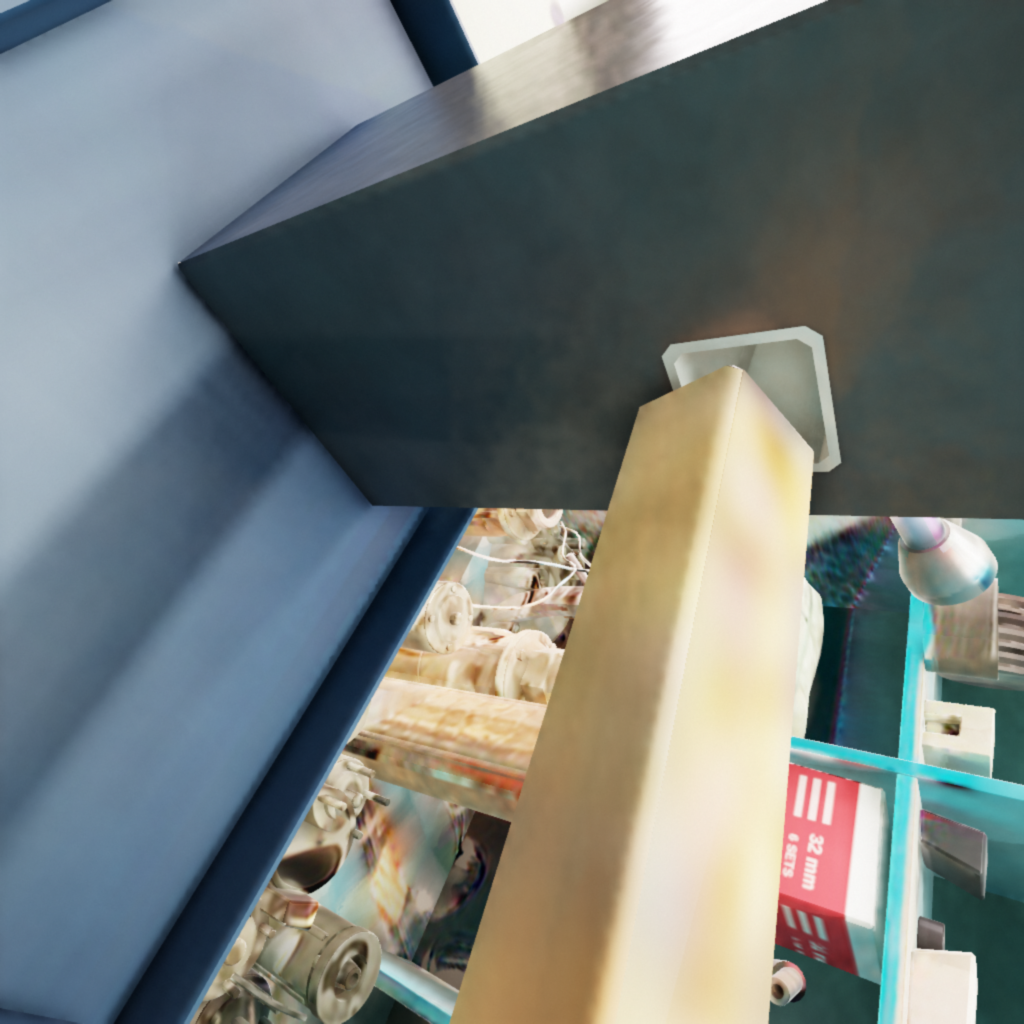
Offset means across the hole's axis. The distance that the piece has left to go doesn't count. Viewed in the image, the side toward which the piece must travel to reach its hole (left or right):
Right

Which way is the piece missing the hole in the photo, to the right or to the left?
It's missing it to the left.

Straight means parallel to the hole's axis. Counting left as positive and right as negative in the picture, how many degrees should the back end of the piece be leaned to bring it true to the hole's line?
5°

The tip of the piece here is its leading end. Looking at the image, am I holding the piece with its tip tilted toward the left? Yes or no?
Yes

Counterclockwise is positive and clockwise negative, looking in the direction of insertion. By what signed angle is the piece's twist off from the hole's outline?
+21°

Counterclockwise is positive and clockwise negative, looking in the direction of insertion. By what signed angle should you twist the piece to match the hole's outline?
-21°

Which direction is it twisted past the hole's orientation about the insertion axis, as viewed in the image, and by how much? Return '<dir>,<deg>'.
counterclockwise,21

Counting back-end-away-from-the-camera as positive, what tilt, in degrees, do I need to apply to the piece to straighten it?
-2 degrees

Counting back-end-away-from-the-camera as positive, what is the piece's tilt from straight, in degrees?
2 degrees

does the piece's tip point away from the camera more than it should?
no
